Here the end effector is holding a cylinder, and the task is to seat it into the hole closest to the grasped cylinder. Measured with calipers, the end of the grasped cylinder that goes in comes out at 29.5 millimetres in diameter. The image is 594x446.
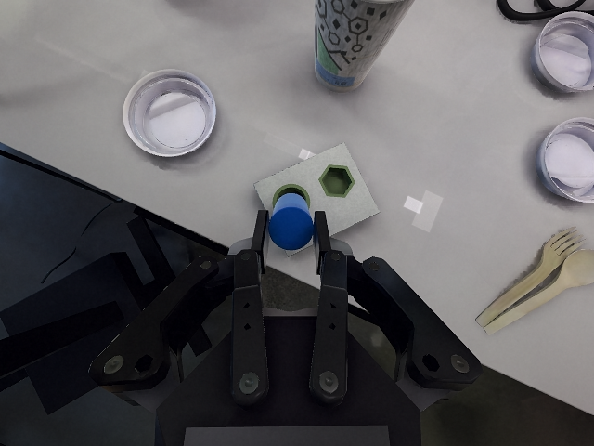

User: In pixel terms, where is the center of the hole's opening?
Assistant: [291, 202]
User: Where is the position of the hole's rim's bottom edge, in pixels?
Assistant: [291, 218]
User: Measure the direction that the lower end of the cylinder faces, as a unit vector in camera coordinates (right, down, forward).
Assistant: [-0.02, -0.27, 0.96]
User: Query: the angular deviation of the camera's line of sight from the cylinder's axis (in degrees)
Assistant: 13°
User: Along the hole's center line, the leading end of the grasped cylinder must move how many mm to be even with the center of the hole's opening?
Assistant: Unclear when looking along the axis: about 0 to 24 mm. A look from the side would help.
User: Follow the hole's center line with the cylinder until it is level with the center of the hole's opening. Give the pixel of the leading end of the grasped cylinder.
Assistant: [291, 211]
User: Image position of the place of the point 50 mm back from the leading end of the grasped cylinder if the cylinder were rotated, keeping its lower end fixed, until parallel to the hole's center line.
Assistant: [291, 199]
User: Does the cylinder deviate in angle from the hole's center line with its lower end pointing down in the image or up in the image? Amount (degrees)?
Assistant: Up, 21°
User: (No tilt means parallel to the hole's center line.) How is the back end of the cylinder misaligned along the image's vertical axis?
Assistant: Tilted down
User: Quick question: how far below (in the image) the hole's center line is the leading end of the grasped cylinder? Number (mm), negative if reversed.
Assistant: 9.2
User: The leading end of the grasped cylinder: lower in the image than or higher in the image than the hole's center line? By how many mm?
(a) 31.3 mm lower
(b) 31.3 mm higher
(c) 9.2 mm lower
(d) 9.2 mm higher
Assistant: c
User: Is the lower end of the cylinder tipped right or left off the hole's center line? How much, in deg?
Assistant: Right, 1°
